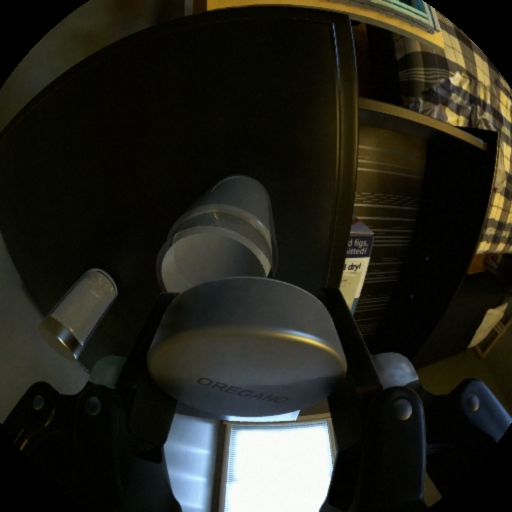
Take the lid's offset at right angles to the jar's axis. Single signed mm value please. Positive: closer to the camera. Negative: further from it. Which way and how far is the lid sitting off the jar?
-2

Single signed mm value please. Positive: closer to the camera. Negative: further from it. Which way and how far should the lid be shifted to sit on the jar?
2

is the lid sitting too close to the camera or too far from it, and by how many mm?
too far from the camera, 2 mm

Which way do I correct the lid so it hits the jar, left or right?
left

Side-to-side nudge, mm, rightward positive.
-13 mm
